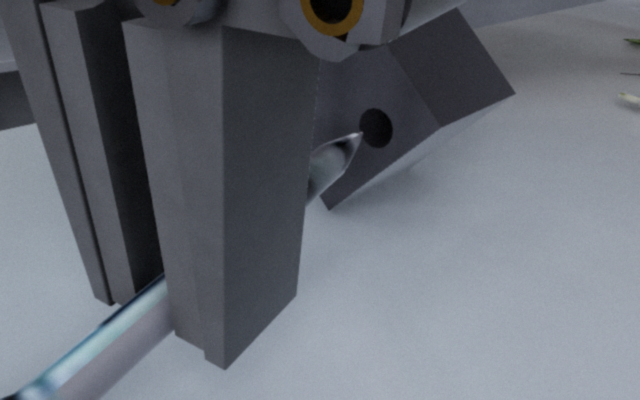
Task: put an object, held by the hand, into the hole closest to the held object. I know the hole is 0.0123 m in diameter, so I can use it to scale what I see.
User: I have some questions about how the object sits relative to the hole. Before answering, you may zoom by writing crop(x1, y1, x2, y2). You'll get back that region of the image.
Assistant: crop(270, 60, 420, 210)
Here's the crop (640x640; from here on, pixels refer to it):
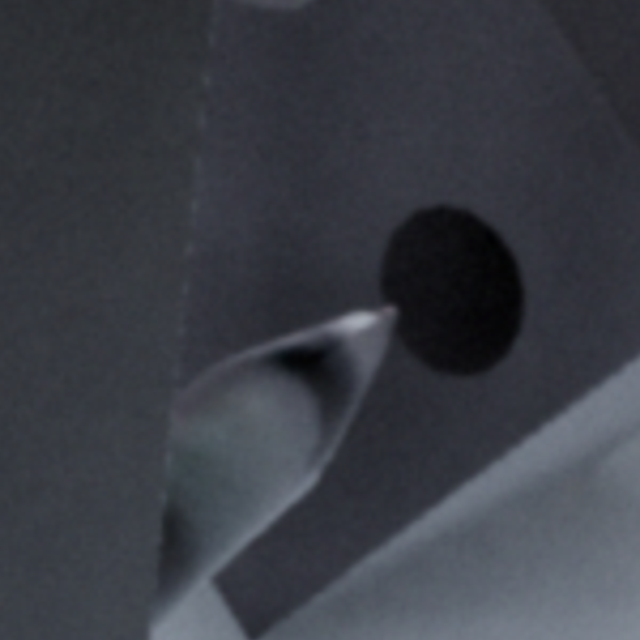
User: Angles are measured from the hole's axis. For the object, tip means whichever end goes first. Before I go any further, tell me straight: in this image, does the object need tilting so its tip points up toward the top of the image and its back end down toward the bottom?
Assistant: No
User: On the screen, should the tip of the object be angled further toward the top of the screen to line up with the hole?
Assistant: No
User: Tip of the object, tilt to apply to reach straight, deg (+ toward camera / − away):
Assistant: 4°
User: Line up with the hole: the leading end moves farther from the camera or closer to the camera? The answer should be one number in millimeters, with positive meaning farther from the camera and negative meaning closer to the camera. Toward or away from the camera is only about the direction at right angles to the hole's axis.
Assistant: 0
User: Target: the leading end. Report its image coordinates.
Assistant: (392, 312)
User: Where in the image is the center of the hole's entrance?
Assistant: (450, 292)
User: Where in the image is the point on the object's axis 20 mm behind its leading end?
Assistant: (246, 439)
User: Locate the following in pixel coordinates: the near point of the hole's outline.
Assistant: (518, 266)
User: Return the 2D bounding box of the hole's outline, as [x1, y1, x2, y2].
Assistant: [381, 207, 523, 375]
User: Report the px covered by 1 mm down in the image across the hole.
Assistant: 14.0
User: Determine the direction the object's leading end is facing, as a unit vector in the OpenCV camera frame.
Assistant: [0.52, -0.49, 0.70]
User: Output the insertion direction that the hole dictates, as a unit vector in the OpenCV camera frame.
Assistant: [0.65, -0.32, 0.69]
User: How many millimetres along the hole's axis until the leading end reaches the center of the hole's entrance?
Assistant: 7 mm
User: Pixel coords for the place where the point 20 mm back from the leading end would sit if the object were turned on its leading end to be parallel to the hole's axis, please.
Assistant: (203, 385)
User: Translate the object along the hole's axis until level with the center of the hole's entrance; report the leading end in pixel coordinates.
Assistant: (453, 289)
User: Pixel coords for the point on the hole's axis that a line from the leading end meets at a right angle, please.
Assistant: (389, 315)
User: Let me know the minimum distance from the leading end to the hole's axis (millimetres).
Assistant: 0 mm
